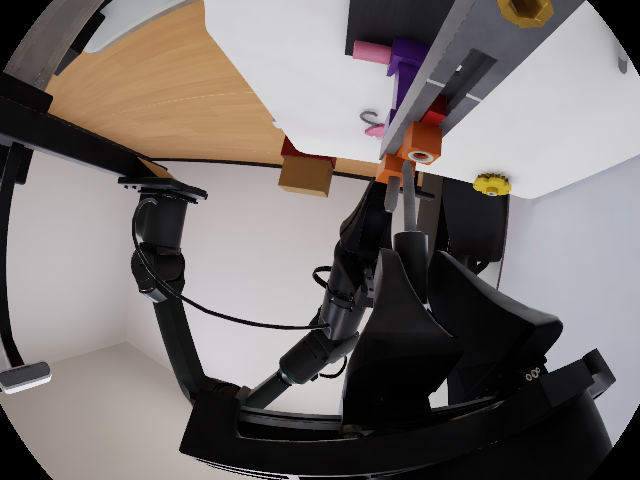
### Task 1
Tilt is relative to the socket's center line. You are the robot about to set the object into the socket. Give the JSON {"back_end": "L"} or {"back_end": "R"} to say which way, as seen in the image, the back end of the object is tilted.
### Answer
{"back_end": "R"}

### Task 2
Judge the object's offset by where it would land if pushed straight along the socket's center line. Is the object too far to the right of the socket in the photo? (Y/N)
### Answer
N

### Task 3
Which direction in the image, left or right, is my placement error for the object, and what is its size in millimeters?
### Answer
Left, 7.7 mm

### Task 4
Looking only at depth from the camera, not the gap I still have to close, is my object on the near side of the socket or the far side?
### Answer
It's on the near side.

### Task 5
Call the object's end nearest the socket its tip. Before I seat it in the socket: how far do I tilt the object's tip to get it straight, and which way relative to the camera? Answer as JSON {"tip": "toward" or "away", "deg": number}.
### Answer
{"tip": "toward", "deg": 5}
